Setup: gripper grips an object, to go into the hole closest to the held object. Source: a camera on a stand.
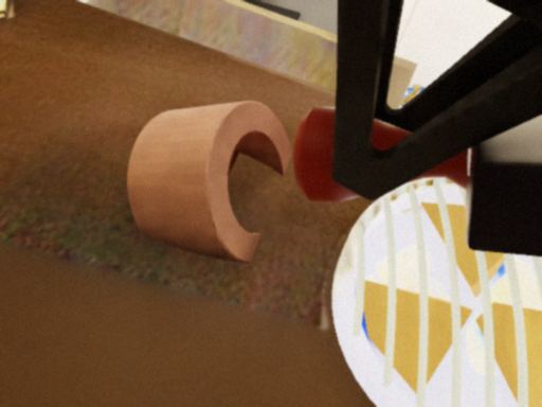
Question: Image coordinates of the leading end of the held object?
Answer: (302, 154)
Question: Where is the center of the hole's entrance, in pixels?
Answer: (258, 182)
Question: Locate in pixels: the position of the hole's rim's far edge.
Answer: (283, 180)
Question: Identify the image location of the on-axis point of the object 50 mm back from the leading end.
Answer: (460, 158)
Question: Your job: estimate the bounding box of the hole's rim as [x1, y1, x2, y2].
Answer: [227, 130, 283, 234]
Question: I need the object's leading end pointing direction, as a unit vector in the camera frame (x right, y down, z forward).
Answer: [-0.92, -0.06, 0.38]
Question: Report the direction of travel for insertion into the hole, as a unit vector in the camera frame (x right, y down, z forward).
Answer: [-0.85, -0.02, 0.52]
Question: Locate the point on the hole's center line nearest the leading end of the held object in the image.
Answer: (287, 182)
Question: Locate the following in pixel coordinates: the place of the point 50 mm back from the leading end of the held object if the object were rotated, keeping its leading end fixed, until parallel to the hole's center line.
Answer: (459, 148)
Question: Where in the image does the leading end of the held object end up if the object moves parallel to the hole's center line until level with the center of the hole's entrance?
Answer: (273, 155)
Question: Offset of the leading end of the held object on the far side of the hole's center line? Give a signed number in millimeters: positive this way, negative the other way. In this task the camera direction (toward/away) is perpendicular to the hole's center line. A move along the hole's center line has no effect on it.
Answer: +10.6
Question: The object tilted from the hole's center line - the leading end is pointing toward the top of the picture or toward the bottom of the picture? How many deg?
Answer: Up, 3°
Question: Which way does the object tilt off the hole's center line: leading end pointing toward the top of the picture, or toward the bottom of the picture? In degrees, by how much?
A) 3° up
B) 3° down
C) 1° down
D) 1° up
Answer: A
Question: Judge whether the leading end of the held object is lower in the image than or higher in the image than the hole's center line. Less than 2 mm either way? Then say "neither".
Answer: Higher
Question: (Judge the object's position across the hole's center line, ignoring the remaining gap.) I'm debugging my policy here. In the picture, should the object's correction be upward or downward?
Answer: Downward
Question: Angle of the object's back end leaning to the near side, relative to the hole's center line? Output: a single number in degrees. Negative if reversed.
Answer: -8
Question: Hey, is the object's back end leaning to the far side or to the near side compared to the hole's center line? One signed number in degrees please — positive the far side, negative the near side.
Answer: +8
